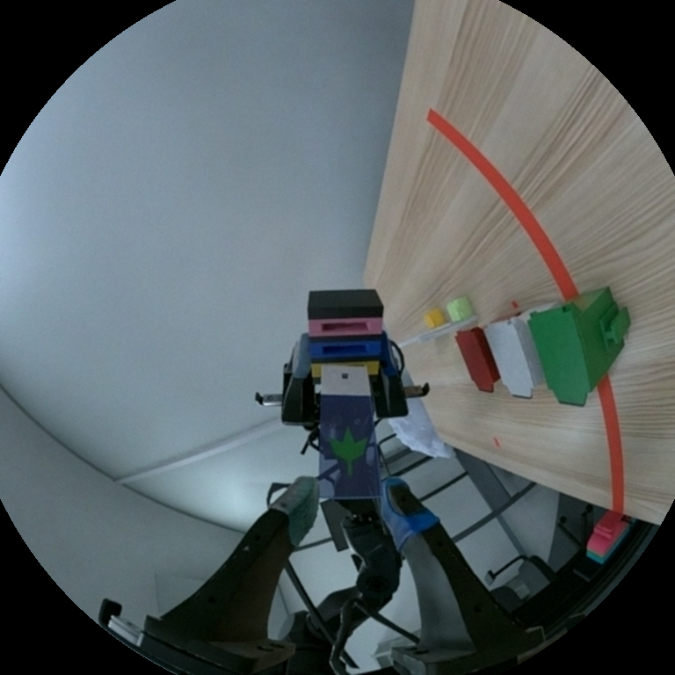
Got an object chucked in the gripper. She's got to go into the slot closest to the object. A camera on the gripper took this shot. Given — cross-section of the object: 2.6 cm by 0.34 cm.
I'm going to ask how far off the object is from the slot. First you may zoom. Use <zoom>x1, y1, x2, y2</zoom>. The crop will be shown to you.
<zoom>220, 280, 490, 550</zoom>
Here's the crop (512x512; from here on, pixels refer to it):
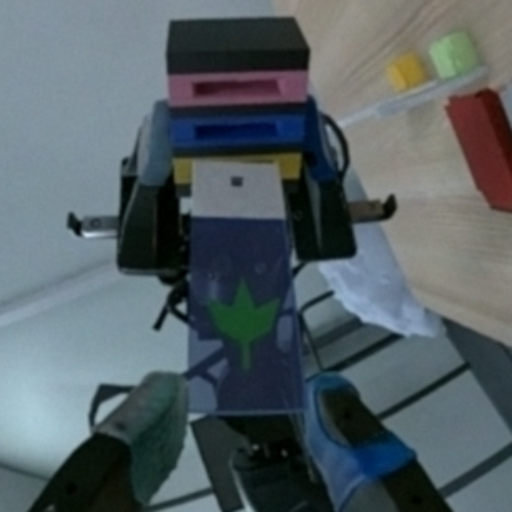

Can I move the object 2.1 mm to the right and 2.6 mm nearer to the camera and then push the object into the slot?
No. Swing the object's back end 2.3 degrees to the right and 5.1 degrees nearer to the camera, pivoting on its leading end. Twist it 4.4 degrees anticlockwise, as seen from its back end. Then make that move, and slide it straight in.

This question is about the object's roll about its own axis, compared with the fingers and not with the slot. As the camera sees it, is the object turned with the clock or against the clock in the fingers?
with

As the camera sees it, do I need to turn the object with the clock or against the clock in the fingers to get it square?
against
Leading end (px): [235, 165]
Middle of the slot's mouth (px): [238, 130]
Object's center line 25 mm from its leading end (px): [239, 229]
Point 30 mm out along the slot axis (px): [246, 192]
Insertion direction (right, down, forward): [-0.05, -0.53, 0.85]
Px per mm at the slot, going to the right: 3.0
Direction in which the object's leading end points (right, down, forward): [-0.02, -0.61, 0.79]
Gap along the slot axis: 14.5 mm
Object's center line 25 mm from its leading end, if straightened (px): [242, 224]
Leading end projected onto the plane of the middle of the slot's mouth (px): [232, 138]
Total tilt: 5.7 degrees
